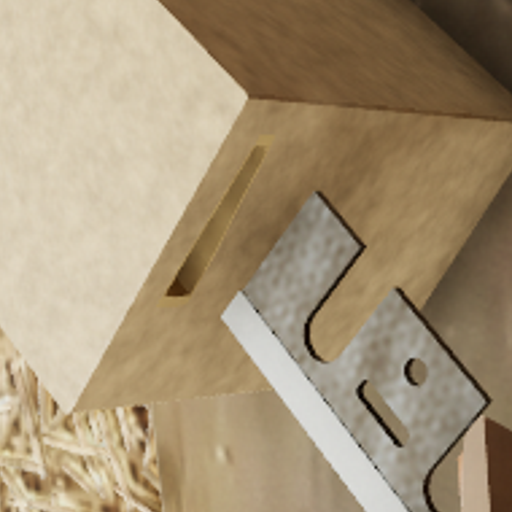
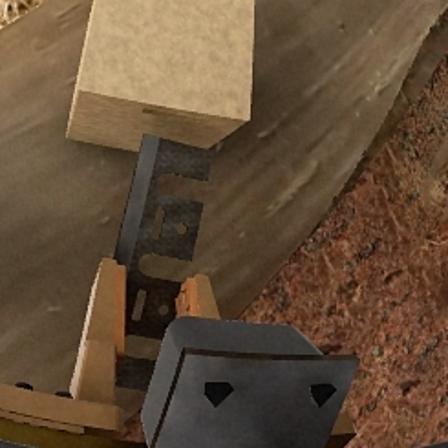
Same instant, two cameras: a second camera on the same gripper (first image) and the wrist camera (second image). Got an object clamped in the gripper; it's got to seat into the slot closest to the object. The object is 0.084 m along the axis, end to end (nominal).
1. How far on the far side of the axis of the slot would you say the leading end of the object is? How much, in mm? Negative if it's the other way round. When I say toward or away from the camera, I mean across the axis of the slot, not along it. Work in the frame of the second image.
+3.5
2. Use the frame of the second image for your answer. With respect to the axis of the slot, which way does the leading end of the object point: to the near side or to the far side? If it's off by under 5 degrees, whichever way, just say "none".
none
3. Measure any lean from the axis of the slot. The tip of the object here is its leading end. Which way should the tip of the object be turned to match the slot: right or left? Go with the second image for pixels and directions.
Left
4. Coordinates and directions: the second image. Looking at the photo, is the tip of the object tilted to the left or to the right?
To the right.
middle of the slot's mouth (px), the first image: [219, 223]
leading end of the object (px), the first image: [271, 255]
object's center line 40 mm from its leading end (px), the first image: [442, 475]
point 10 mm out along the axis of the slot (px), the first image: [259, 269]
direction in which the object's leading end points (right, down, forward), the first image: [-0.60, -0.69, 0.41]
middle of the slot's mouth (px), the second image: [181, 117]
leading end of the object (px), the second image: [178, 142]
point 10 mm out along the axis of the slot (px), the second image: [178, 145]
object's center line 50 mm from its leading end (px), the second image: [146, 288]
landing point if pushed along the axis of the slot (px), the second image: [181, 120]
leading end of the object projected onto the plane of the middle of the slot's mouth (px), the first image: [238, 219]
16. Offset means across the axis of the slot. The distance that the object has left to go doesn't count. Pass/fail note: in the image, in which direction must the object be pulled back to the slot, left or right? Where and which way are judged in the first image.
Left
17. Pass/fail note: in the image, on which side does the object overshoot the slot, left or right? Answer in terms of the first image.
Right
